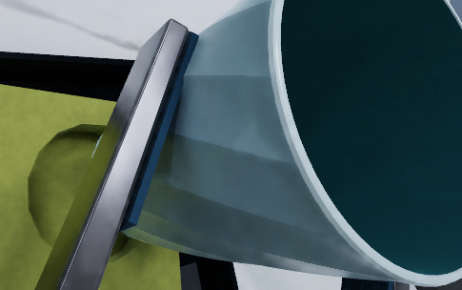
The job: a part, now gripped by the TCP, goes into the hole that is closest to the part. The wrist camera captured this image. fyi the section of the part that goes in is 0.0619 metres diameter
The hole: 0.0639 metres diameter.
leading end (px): (155, 173)
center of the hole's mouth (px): (97, 191)
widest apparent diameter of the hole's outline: 141 px
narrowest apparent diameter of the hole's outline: 127 px
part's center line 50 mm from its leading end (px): (220, 152)
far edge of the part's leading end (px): (206, 155)
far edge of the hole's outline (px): (153, 172)
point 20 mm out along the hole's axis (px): (120, 183)
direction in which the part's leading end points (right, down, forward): [-0.58, 0.27, 0.77]
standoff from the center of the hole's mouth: 27.7 mm
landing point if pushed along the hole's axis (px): (122, 184)
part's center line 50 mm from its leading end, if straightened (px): (231, 147)
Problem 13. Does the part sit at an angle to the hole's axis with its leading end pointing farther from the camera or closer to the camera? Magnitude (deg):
farther, 7°
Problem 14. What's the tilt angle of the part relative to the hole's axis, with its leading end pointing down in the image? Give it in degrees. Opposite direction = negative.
-1
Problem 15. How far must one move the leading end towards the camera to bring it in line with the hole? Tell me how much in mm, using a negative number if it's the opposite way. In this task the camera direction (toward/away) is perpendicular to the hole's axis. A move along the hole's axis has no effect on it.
13.4
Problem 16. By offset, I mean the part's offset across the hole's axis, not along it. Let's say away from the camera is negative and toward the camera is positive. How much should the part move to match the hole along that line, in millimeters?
+13.4 mm
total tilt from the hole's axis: 7°
